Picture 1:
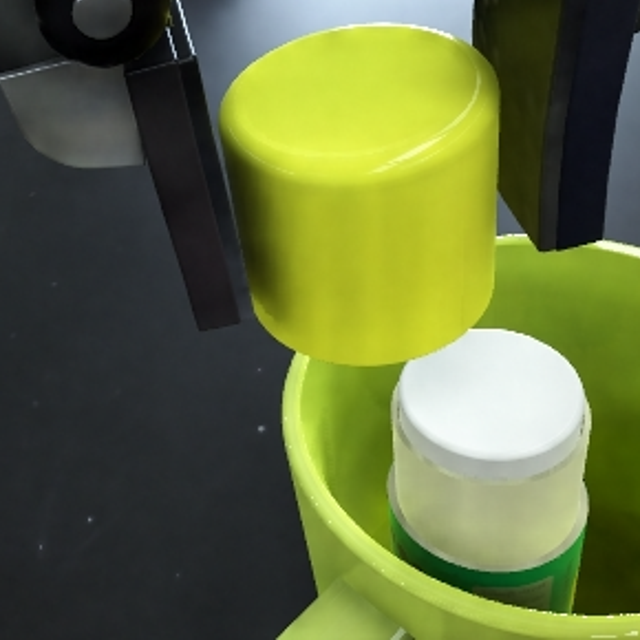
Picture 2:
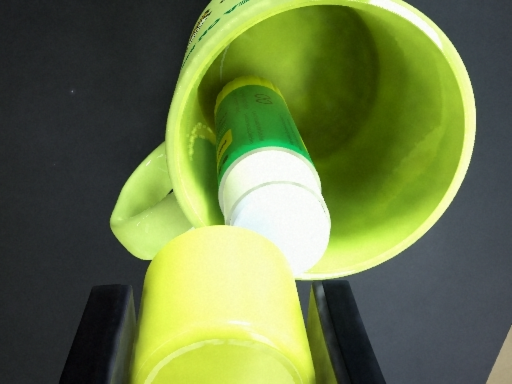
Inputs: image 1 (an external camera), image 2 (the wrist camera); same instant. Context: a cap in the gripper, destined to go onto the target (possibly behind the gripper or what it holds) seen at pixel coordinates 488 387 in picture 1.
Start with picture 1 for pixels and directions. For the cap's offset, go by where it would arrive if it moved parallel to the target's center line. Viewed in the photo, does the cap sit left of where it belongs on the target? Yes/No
Yes
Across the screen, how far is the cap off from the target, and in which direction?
15.3 mm to the left
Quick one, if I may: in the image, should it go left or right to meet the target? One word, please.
right
